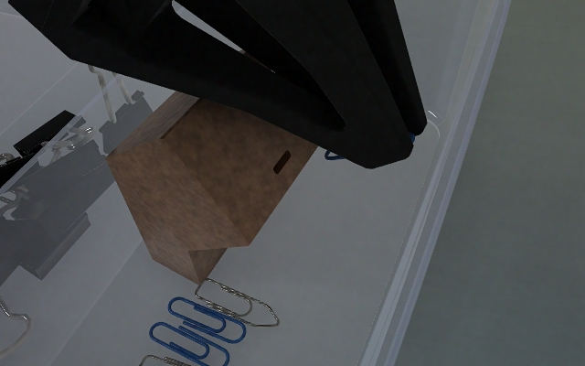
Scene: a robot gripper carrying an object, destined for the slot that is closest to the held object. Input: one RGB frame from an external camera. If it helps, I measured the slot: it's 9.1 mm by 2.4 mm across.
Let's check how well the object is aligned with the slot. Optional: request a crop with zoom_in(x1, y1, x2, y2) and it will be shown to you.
zoom_in(250, 90, 350, 190)
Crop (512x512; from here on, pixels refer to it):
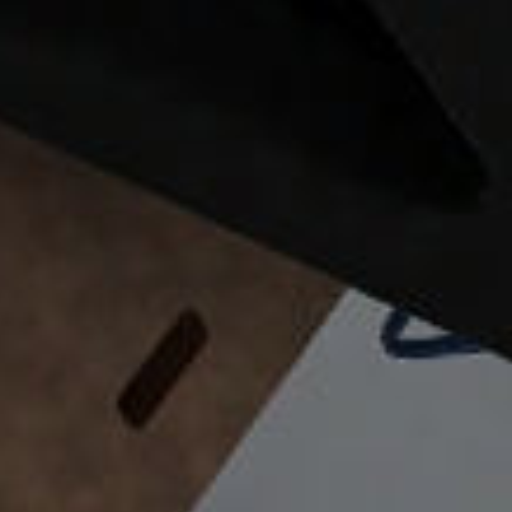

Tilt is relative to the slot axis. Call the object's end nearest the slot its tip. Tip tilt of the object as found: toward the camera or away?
As found, the tip is tilted 4° away from the camera.

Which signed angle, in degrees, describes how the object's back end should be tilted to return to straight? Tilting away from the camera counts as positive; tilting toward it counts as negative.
+4°

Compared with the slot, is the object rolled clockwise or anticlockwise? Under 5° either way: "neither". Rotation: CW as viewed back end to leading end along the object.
neither

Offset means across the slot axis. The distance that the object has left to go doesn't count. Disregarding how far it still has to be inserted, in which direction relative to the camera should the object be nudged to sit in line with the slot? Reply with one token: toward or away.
toward

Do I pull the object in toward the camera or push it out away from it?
Pull it in toward the camera, 0.6 mm.

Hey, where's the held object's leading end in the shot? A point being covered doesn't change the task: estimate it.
(393, 316)

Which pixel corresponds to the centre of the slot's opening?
(163, 368)

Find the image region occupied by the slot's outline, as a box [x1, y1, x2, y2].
[117, 308, 207, 429]

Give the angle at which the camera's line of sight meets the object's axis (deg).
46°

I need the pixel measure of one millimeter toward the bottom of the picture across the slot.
17.8

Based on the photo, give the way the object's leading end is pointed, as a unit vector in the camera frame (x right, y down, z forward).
[-0.66, 0.06, 0.74]

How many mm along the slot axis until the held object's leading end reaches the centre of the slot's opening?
16.6 mm

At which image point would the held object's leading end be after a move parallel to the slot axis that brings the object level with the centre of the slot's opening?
(171, 366)

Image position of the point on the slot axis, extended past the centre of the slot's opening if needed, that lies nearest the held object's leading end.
(385, 317)
